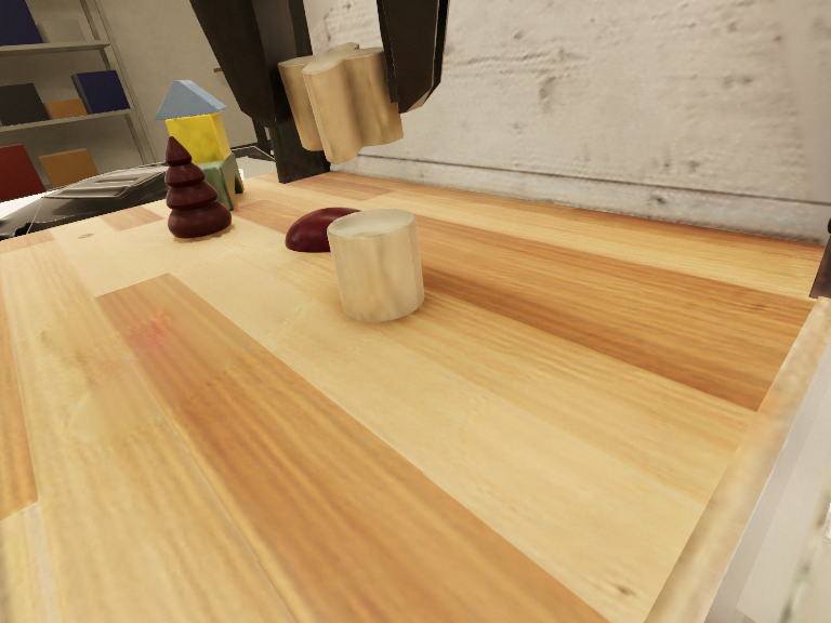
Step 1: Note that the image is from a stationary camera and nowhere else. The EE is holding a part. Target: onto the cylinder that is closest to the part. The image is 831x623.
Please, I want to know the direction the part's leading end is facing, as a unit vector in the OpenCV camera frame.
[0.14, 0.75, 0.65]

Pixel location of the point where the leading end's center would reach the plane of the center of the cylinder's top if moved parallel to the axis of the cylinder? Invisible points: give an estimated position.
(364, 213)

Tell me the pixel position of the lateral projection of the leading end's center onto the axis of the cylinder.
(358, 146)

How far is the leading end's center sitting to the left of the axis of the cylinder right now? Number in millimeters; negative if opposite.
2

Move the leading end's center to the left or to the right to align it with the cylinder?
right

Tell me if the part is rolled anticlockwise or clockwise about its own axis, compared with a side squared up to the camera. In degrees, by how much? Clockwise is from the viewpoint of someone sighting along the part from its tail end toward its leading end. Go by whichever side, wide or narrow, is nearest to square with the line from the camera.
25° anticlockwise

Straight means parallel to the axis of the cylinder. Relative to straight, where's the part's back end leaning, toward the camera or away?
It's leaning toward the camera.

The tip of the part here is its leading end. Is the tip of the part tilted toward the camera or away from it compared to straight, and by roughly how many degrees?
Away from the camera, 11°

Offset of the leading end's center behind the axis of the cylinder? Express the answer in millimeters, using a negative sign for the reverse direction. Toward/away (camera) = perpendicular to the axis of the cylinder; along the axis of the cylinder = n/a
10

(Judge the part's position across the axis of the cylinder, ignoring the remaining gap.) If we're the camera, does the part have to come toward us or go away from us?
toward us

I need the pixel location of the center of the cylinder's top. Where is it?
(370, 221)

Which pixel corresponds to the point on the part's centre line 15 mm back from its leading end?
(340, 91)

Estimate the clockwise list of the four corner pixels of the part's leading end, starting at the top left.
(301, 147), (366, 122), (406, 137), (335, 166)

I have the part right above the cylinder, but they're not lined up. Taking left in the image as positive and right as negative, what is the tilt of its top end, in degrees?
4°

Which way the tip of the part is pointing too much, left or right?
It points too much to the right.

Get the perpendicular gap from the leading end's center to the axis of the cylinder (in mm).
10
